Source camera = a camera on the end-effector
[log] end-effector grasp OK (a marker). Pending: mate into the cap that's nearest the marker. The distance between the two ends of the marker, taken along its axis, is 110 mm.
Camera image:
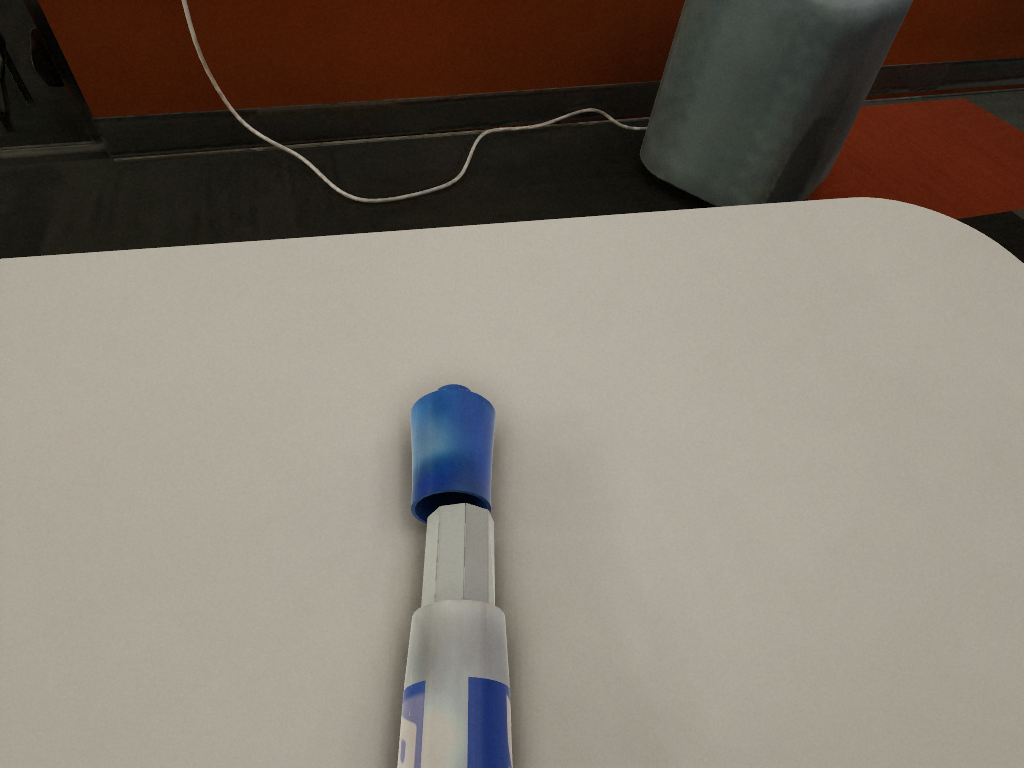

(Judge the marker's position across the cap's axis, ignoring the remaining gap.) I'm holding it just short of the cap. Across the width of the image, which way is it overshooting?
To the right.

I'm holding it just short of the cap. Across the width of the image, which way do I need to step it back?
To the left.

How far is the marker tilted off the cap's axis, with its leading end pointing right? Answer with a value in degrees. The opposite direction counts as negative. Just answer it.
1

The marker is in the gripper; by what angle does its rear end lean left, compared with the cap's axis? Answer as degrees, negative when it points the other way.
1
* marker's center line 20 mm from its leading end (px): (458, 624)

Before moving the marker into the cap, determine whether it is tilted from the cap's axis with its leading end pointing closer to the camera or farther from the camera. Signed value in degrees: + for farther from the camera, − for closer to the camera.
2
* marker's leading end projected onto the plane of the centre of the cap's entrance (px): (461, 509)
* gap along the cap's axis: 2.3 mm
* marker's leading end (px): (460, 519)
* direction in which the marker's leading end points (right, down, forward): [-0.04, -0.74, 0.67]
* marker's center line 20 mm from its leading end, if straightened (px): (459, 625)
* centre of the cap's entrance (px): (451, 510)
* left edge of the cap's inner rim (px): (414, 510)
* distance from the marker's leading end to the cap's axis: 2.0 mm
